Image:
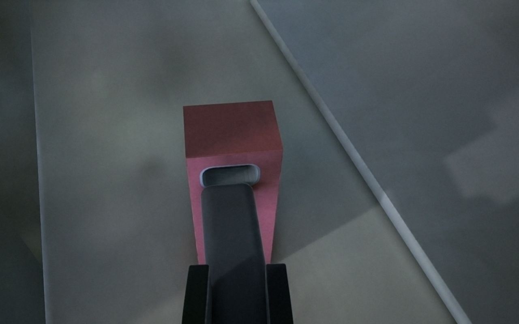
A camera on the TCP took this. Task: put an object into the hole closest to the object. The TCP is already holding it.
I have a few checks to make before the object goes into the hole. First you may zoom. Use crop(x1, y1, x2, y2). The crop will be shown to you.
crop(120, 94, 350, 324)
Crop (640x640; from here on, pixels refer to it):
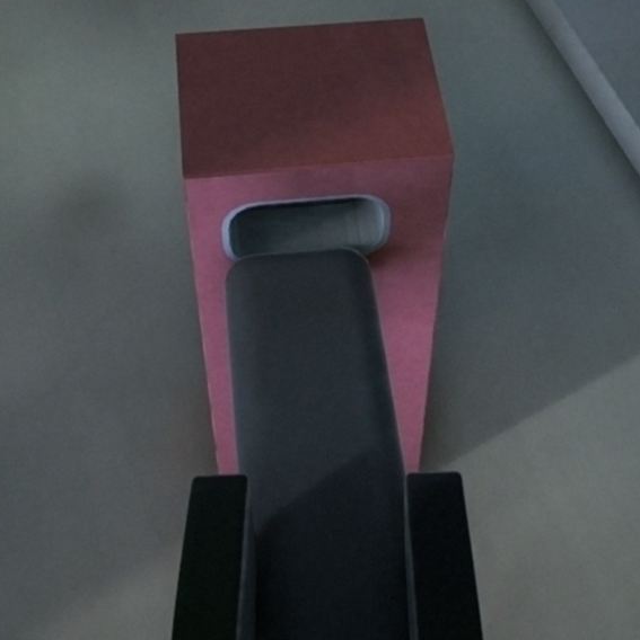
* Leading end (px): (295, 264)
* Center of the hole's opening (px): (306, 230)
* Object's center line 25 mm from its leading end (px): (311, 393)
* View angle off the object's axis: 52°
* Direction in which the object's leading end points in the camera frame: [-0.14, -0.75, 0.65]
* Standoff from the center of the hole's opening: 1.3 mm
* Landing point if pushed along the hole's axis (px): (295, 258)
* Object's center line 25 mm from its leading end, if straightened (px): (311, 394)
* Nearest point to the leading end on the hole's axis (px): (307, 236)
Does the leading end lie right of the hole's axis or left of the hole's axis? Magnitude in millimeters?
2.4 mm left
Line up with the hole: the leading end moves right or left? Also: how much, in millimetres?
2.4 mm right
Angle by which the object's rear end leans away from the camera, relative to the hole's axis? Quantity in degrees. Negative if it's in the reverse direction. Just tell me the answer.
-1
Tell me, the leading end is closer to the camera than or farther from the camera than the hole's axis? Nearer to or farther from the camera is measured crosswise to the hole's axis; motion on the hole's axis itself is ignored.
Farther
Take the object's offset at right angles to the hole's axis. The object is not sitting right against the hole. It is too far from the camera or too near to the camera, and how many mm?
Too far from the camera, by 7.0 mm.
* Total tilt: 1°
